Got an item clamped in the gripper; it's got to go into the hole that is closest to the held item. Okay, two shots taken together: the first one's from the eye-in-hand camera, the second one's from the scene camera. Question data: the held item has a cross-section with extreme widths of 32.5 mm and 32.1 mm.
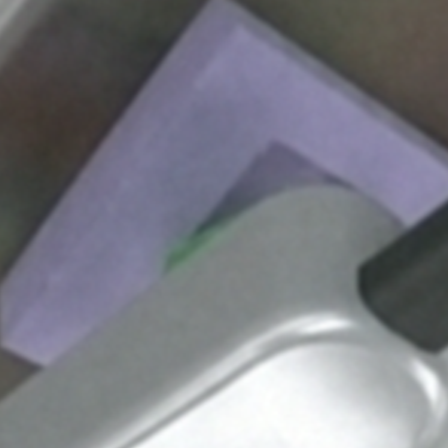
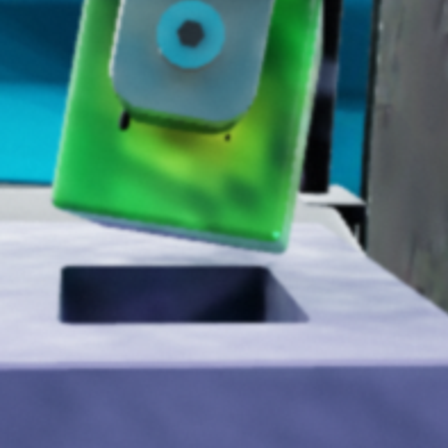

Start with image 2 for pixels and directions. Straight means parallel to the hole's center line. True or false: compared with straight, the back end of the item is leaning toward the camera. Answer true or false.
false
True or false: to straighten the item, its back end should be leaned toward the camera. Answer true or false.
true
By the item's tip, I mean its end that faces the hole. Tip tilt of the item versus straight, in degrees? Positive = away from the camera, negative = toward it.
-14°
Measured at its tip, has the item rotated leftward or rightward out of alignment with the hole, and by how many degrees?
Leftward, 8°
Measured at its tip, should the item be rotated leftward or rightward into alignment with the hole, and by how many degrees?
Rightward, 8°
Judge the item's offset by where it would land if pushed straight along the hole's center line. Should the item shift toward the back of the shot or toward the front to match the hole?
Toward the front
